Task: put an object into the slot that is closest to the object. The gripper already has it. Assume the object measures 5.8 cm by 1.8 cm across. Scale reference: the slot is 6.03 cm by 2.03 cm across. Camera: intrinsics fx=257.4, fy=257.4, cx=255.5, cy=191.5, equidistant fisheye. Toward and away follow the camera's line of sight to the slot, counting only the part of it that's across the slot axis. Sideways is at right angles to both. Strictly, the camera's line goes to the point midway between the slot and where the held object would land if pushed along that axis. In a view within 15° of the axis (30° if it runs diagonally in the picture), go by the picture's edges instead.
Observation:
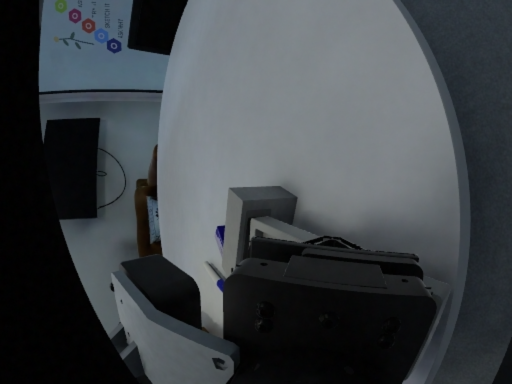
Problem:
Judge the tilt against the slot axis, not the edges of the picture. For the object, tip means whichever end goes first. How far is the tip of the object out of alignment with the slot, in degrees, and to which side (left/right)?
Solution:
12.1 degrees, left
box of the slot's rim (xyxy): [240, 215, 268, 272]
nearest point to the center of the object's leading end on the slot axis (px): [258, 250]
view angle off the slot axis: 42.4°
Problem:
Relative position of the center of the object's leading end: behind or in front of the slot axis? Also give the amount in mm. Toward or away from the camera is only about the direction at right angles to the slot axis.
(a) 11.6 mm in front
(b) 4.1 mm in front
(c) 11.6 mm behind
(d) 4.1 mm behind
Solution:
b
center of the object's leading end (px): [257, 247]
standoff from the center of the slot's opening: 8.8 mm
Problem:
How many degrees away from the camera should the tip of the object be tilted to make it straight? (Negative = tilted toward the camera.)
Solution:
-3.6°
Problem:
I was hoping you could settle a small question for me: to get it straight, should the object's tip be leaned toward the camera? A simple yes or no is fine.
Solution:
Yes
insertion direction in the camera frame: [-0.44, -0.35, 0.83]
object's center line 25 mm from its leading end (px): [274, 257]
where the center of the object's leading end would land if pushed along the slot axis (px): [252, 242]
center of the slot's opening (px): [254, 245]
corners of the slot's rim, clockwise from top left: [247, 217], [268, 215], [259, 269], [240, 272]
